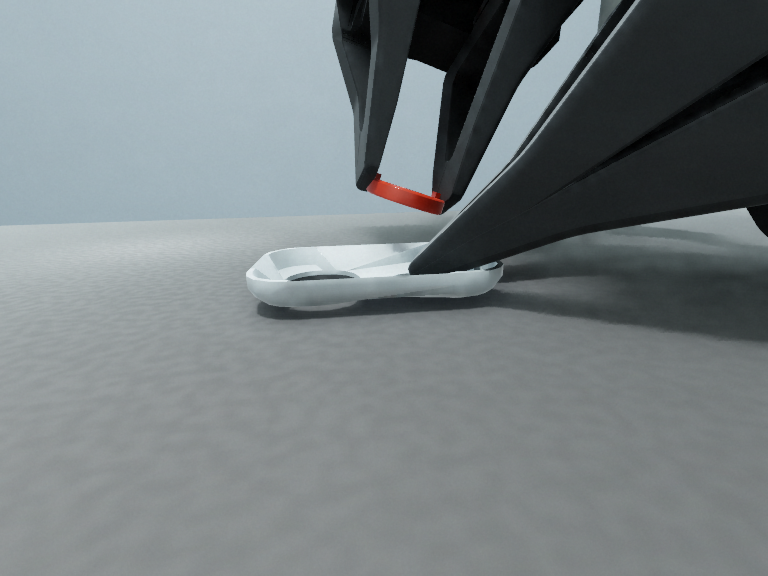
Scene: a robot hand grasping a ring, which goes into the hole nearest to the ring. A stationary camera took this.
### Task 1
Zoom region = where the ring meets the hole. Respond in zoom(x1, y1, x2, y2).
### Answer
zoom(160, 20, 560, 420)
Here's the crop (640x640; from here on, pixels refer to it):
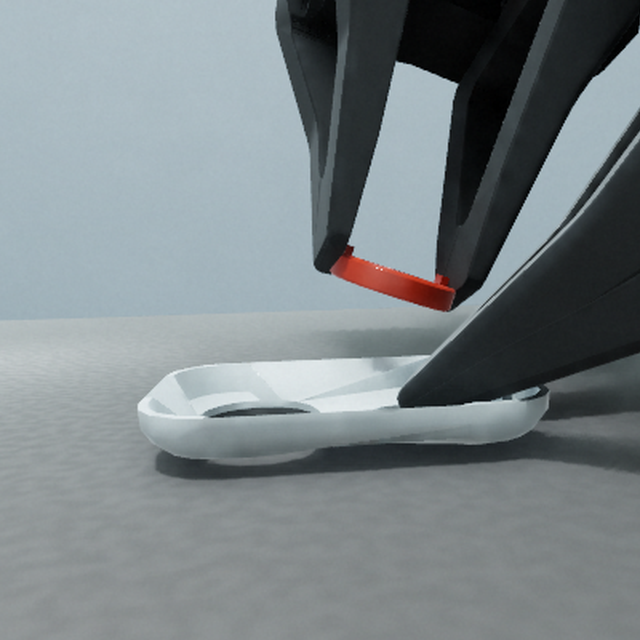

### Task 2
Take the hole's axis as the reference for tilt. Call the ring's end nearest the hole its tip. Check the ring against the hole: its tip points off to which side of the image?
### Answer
Left

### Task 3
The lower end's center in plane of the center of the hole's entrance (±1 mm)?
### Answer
no

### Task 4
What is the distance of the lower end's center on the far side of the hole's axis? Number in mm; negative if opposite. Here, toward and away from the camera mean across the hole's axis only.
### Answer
25.3

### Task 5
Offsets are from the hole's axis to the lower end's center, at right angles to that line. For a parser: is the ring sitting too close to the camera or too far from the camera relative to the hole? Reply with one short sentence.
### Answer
It is too far from the camera.
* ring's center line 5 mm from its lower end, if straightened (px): (387, 262)
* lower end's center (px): (387, 291)
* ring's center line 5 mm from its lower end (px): (396, 264)
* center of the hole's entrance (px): (342, 382)

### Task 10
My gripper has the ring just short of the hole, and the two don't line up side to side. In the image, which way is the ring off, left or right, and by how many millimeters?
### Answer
Right, 7.5 mm

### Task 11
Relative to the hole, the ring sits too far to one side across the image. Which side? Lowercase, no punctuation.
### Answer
right
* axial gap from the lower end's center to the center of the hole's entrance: 11.3 mm
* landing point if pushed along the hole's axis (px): (387, 353)
